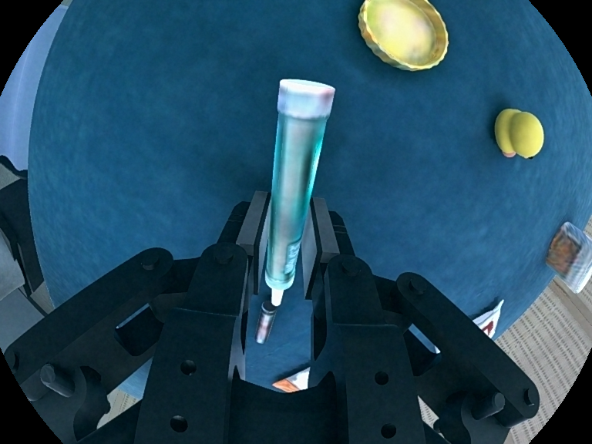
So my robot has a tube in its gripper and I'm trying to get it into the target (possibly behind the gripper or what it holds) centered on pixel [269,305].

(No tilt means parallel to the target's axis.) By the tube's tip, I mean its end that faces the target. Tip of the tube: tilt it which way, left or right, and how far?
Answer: 4° to the left
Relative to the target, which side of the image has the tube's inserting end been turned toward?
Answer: Right
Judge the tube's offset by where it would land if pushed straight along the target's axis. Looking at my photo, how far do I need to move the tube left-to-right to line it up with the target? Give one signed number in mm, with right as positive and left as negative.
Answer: -3.4 mm
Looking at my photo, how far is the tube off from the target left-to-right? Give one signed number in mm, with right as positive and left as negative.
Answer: +3.4 mm
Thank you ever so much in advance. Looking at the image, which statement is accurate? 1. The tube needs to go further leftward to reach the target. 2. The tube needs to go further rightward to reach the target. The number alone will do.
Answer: 1
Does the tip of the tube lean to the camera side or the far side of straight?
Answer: It leans to the far side, by 17°.
